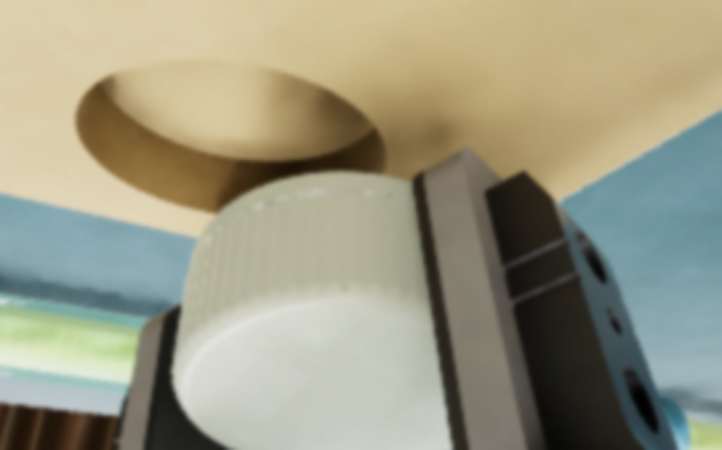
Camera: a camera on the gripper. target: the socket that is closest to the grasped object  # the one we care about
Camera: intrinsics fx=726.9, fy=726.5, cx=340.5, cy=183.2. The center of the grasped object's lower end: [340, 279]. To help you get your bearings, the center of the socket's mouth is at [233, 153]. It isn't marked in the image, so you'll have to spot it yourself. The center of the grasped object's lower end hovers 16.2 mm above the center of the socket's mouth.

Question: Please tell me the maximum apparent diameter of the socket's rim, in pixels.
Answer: 314 px
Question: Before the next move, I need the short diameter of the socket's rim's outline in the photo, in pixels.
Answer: 153 px
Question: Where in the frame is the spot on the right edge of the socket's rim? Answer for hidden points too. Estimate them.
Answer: [384, 169]
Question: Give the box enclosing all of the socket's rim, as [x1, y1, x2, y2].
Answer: [75, 58, 386, 218]
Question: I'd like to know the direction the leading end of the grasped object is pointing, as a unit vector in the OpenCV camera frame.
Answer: [0.00, -0.69, 0.73]
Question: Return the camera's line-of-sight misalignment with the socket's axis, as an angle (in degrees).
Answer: 60.9°
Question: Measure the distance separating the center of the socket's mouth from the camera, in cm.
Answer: 10.5 cm
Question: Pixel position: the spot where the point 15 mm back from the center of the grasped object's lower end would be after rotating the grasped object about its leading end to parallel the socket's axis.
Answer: [333, 389]
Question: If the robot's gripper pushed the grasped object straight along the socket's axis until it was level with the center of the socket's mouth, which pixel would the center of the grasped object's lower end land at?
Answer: [347, 177]
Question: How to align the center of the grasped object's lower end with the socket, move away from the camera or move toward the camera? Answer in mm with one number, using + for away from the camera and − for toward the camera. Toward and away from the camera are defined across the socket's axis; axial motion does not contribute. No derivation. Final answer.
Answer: -3.5
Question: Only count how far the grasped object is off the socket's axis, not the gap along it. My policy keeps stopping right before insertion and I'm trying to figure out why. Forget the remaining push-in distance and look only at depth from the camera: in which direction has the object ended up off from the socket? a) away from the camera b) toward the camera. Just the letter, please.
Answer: a
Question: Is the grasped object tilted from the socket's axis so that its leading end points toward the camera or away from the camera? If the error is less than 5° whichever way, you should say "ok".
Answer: away
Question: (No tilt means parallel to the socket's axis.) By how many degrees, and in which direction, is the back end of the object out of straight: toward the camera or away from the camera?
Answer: 19.2°, toward the camera
